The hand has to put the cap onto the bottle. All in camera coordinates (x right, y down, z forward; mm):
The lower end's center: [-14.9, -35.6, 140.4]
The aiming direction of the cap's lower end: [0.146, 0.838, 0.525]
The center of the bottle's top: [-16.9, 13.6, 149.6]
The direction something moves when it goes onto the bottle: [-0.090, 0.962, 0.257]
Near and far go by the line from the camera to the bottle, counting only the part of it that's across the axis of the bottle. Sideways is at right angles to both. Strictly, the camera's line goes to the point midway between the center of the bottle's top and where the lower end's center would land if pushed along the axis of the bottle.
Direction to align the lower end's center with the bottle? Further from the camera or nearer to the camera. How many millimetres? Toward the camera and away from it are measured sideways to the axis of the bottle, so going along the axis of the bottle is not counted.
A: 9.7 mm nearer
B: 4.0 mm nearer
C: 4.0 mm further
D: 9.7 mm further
B

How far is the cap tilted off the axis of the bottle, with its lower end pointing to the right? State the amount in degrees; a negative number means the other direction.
15

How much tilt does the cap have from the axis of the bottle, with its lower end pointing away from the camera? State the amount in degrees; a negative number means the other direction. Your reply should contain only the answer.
16

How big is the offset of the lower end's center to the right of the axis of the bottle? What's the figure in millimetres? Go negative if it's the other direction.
-2.1
